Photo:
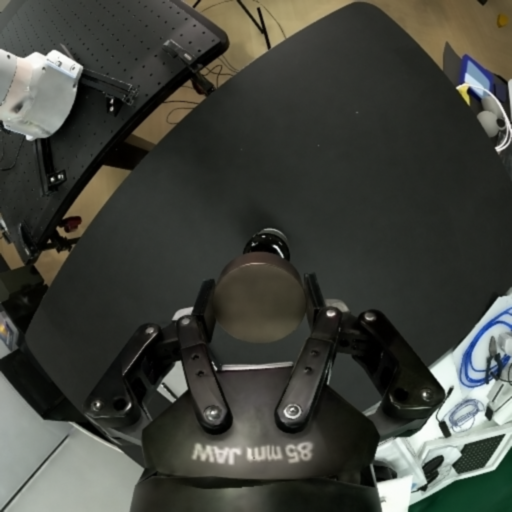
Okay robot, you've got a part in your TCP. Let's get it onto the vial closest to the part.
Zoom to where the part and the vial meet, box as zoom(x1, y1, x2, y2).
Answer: zoom(160, 160, 330, 330)
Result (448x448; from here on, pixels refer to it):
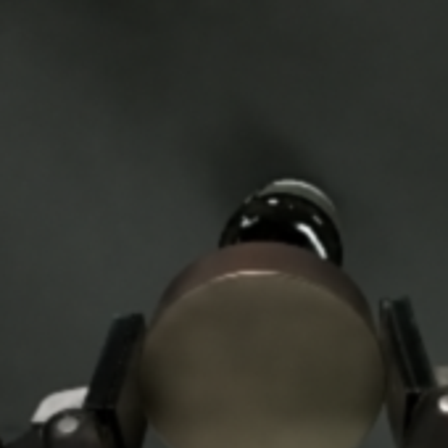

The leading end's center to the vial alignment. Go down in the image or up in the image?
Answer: down

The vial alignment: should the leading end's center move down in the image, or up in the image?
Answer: down

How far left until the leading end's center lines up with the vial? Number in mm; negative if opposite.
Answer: +9.5

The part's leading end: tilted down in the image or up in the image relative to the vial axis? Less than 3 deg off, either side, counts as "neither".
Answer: up
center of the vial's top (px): (275, 267)
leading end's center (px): (262, 347)
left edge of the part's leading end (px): (150, 347)
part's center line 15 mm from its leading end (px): (261, 381)
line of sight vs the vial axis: 13 deg
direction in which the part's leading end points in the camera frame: [0.03, -0.37, 0.93]

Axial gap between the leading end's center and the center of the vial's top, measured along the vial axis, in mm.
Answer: Unclear from nearly end-on: roughly 148 to 181 mm. A side view would settle it.
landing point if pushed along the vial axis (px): (296, 238)
